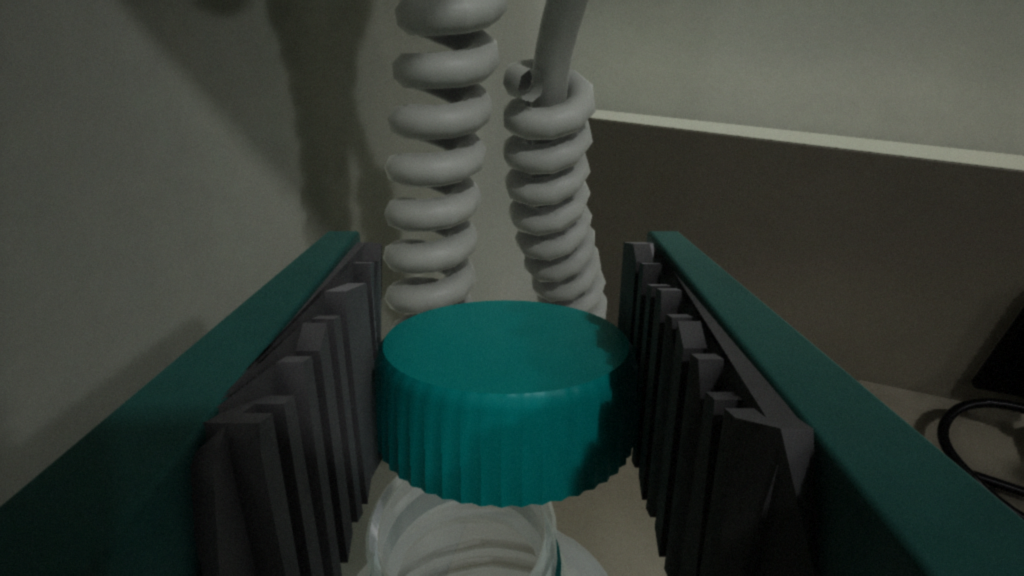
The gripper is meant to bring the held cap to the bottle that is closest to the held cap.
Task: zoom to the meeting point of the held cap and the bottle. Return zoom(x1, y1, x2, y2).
zoom(220, 86, 710, 576)
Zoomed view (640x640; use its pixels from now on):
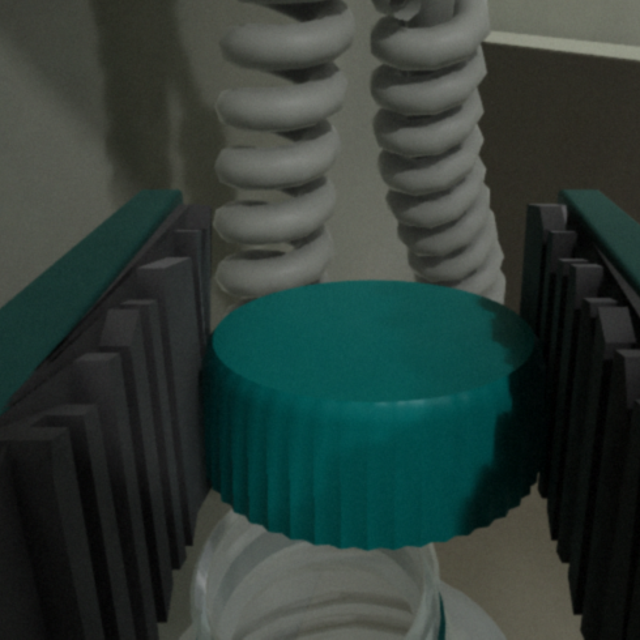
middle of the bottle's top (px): [315, 572]
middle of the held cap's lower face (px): [373, 444]
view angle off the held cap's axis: 60 degrees
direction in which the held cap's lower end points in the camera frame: [-0.01, 0.96, 0.29]
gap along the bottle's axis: 0.020 m
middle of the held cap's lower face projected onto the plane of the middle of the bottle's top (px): [377, 557]
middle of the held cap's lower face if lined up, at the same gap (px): [300, 460]
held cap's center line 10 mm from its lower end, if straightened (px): [371, 374]

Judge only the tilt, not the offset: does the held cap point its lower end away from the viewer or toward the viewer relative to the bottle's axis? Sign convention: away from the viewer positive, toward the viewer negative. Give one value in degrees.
-22

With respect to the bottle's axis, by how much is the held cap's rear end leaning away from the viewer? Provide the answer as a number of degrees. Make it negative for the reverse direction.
+22

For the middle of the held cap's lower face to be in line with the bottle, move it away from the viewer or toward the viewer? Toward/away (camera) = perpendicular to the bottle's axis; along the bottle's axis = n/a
toward

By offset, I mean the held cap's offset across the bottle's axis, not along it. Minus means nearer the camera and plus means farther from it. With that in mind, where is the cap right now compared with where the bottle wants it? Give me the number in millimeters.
+1 mm

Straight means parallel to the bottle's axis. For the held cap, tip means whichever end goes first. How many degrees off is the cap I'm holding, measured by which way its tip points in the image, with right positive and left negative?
-3°

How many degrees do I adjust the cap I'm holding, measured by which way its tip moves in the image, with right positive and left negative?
3°
